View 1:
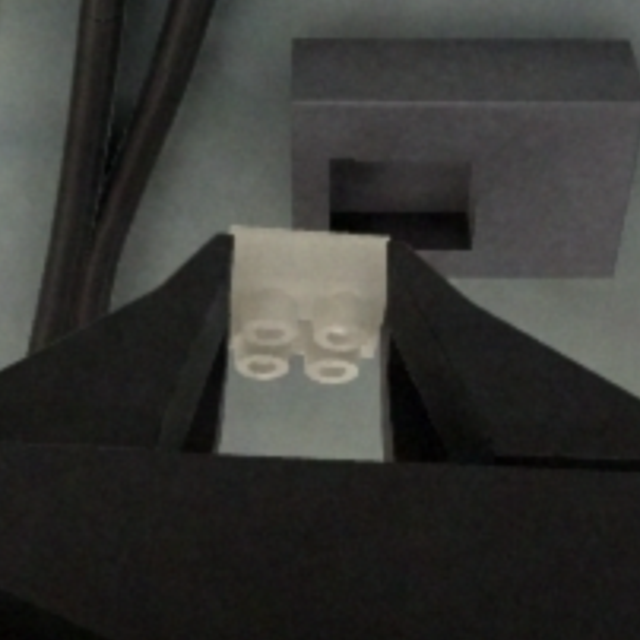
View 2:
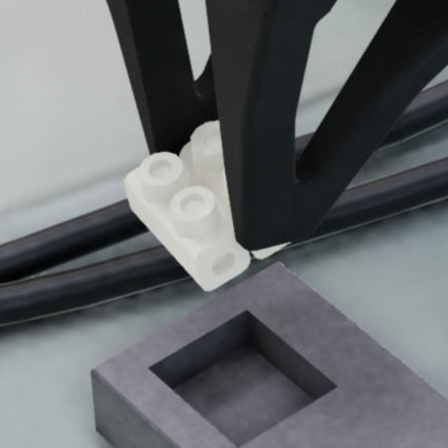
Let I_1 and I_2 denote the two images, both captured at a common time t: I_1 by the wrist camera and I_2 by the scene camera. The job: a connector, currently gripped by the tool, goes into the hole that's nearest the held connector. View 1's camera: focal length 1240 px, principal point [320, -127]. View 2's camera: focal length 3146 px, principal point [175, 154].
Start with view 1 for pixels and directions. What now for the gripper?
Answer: Swing the connector's rear end 10.2° toward the viewer, pivoting on its leading end. Twist it 6.8° anticlockwise, as seen from its rear end. Shift the connector 16.4 mm to the right and 9.5 mm away from the viewer. Then slide it straight in.
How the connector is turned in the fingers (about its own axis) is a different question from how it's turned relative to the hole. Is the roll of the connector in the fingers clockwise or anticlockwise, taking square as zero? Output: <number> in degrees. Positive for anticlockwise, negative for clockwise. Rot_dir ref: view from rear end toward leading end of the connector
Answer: -3.7
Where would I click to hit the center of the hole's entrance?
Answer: [403, 206]
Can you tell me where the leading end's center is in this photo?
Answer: [303, 261]
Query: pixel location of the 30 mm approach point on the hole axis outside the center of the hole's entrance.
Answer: [414, 361]
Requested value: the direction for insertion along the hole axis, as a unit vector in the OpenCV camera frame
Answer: [0.00, -0.55, 0.84]
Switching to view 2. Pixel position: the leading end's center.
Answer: [218, 225]
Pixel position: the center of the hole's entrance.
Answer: [242, 377]
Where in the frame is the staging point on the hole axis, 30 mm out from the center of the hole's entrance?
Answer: [236, 251]
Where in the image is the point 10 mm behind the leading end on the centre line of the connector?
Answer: [207, 187]
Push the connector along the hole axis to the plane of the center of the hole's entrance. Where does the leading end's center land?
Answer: [222, 303]
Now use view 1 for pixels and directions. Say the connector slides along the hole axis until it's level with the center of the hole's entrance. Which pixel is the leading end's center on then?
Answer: [304, 169]
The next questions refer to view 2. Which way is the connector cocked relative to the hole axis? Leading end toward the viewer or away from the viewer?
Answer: Away
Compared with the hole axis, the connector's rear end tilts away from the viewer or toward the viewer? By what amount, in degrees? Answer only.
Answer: 5.8° toward
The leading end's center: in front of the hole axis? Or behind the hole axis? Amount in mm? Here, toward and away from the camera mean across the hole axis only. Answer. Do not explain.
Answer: 18.7 mm behind
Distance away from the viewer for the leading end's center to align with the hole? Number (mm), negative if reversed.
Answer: -18.7
